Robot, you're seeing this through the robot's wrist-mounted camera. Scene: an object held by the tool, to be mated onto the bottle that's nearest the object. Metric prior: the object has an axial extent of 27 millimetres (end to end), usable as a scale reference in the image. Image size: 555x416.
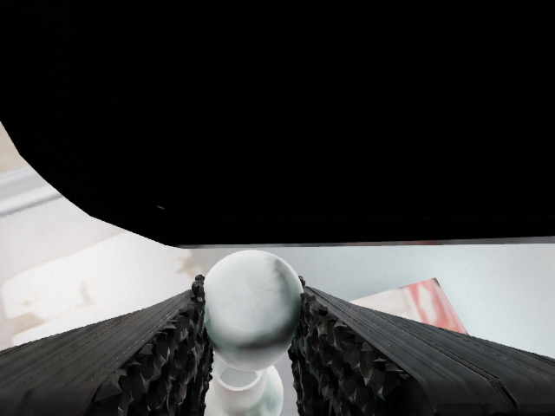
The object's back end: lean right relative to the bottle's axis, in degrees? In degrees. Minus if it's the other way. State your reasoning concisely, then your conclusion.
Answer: Lower end at [250, 326]
20 mm back along its center line: [252, 303]
If it were straight, that would be at [252, 294]
The difference has a component of 0.6 px left
At about 4.26 px/mm, that's 0.6 / 4.26 = 0.1 mm
Its back end leans asin(0.1 / 20) = 0° that way
Final answer: 0
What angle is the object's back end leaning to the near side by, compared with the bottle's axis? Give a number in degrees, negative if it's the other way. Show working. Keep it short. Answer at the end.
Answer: If it were straight, the object would be seen about 21° from end-on
It's seen about 15° from end-on
Its back end leans 21 - 15 = 6° to the near side, so its lower end points to the far side
Final answer: 6
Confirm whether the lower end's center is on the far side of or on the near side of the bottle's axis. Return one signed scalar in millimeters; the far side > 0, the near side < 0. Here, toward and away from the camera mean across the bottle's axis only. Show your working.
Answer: Lower end at [250, 326], bottle at [238, 363]
Gap along the axis ≈ 26.5 mm
Pushed straight on, it lands at [249, 357]
Its miss has a component of 5.8 px to the far side
Scale that way ≈ 3.16 px/mm
Offset = 5.8 / 3.16 = 1.8 mm
Final answer: 1.8
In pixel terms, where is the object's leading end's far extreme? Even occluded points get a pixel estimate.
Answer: [252, 285]
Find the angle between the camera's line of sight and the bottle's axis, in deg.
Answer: 17
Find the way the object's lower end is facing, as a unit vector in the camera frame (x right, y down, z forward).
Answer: [-0.07, 0.50, 0.86]
